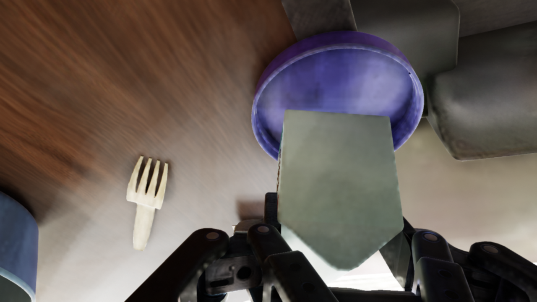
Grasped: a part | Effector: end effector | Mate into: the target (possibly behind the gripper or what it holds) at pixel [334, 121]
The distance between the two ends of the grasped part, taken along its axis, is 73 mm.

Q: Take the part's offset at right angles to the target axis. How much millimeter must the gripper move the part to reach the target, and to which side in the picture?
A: 5.4 mm to the right
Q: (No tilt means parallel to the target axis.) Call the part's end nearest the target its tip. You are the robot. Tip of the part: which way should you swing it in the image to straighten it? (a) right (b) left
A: b
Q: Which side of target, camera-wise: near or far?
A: Far.
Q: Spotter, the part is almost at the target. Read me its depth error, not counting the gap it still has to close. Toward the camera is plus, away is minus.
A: -3.3 mm
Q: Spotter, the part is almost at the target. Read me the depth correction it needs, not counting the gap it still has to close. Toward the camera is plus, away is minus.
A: +3.3 mm
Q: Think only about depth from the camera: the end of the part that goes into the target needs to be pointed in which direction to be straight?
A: Away from the camera
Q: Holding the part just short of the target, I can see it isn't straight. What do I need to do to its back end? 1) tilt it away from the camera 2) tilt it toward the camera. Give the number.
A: 2
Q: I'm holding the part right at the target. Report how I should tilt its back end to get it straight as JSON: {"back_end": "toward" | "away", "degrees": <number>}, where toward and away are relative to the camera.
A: {"back_end": "toward", "degrees": 13.9}
